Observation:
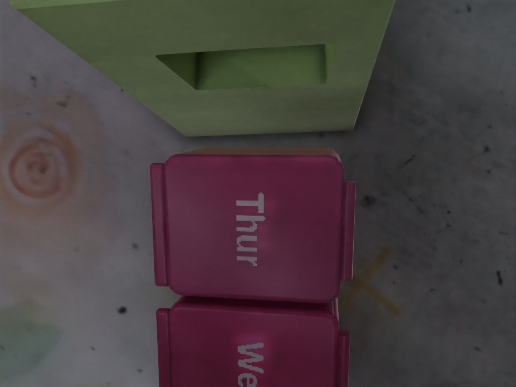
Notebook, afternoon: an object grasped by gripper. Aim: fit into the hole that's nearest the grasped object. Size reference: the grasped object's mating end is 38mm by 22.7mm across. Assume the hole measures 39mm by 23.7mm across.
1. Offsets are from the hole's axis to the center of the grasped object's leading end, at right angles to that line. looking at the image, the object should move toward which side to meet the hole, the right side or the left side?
the left side

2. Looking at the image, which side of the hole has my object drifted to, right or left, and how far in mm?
Right, 1.5 mm

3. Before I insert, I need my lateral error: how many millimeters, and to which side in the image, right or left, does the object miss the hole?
1.5 mm, right

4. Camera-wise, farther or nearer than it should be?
Nearer

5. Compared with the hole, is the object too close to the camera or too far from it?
Too close

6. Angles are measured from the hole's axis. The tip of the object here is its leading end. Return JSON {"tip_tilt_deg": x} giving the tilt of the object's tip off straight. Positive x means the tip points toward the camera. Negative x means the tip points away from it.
{"tip_tilt_deg": 15}

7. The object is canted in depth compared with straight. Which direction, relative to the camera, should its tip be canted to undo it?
Away from the camera

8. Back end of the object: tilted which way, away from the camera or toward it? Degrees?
Away from the camera, 15°
